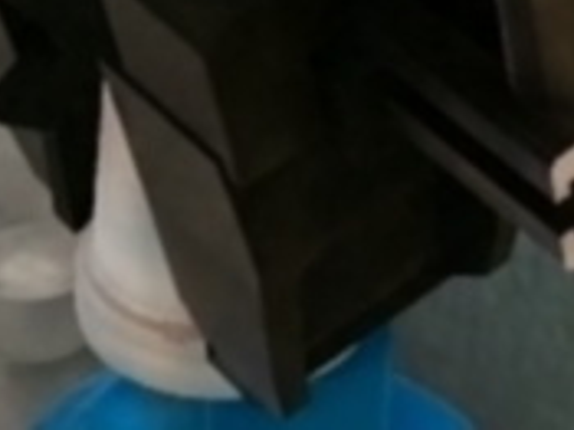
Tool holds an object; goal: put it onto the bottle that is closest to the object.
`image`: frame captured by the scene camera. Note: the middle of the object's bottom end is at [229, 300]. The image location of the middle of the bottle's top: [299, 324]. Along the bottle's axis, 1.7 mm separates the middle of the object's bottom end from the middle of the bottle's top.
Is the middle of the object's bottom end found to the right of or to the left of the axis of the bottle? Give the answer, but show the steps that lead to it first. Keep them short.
Bottom at [229, 300], bottle at [299, 324]
Gap along the axis ≈ 1.7 mm
Pushed straight on, it lands at [228, 316]
Its miss has a component of 70.7 px to the left
Scale that way ≈ 12.04 px/mm
Offset = 70.7 / 12.04 = 5.9 mm
So: Left

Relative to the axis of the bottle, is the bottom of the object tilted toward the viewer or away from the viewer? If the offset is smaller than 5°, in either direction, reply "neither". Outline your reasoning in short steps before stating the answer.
Bottom at [229, 300]
10 mm back along its center line: [227, 205]
If it were straight, that would be at [231, 200]
The difference has a component of 4.3 px toward the viewer
At about 7.07 px/mm, that's 4.3 / 7.07 = 0.6 mm
Its upper end leans asin(0.6 / 10) = 3° that way, so its bottom points away from the viewer
So: neither

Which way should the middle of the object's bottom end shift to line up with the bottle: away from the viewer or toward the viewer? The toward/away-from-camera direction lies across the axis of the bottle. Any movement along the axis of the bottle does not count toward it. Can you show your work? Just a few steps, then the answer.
Bottom at [229, 300], bottle at [299, 324]
Gap along the axis ≈ 1.7 mm
Pushed straight on, it lands at [228, 316]
Its miss has a component of 7.4 px away from the viewer
Scale that way ≈ 7.37 px/mm
Offset = 7.4 / 7.37 = 1.0 mm
So: Toward
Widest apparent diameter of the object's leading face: 302 px
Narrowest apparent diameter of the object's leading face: 196 px
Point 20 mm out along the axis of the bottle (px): [306, 122]
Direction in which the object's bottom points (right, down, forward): [-0.07, 0.87, 0.49]
